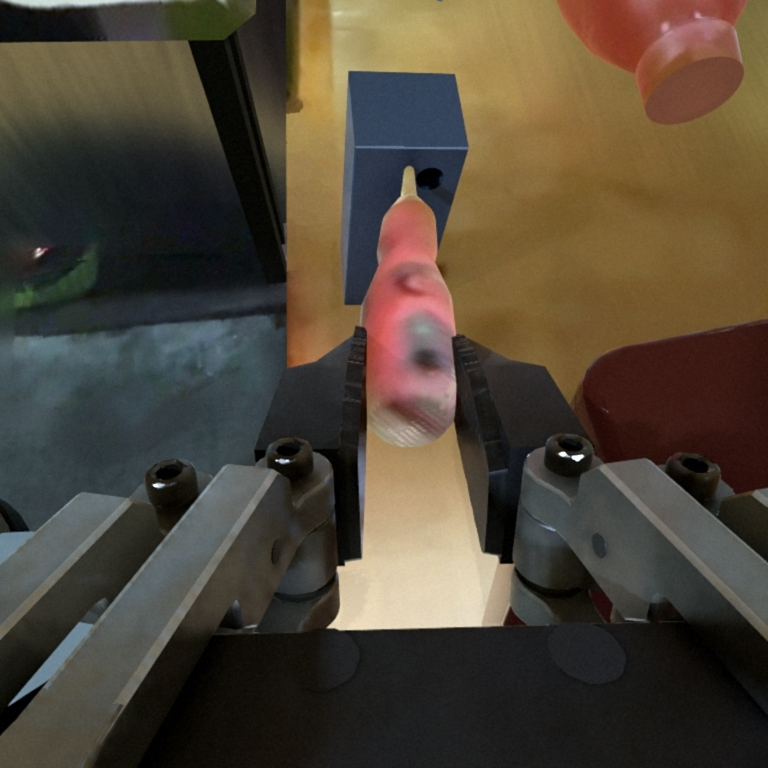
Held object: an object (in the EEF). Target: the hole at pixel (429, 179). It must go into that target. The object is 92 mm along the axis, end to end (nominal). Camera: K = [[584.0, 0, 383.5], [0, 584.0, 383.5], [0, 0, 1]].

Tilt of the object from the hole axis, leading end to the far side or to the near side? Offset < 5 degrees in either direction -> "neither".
far side
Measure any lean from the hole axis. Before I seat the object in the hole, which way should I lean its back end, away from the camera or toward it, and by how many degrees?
Away from the camera, by 15 degrees.
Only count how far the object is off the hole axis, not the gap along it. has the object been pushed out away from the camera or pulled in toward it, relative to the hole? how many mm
pulled in toward the camera, 6.5 mm
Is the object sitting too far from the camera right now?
No
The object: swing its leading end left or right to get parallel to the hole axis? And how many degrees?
left, 3 degrees
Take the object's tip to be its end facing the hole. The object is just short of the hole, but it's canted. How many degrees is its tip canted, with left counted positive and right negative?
-3°
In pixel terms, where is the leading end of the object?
(408, 171)
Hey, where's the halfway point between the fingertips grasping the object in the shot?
(406, 345)
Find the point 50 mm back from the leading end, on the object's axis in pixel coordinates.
(411, 286)
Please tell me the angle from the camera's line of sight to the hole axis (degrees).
48 degrees
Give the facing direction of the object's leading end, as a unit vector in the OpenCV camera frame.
[0.01, -0.79, 0.62]
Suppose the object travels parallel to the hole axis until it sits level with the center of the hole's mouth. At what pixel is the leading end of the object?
(408, 167)
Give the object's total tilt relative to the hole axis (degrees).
16 degrees
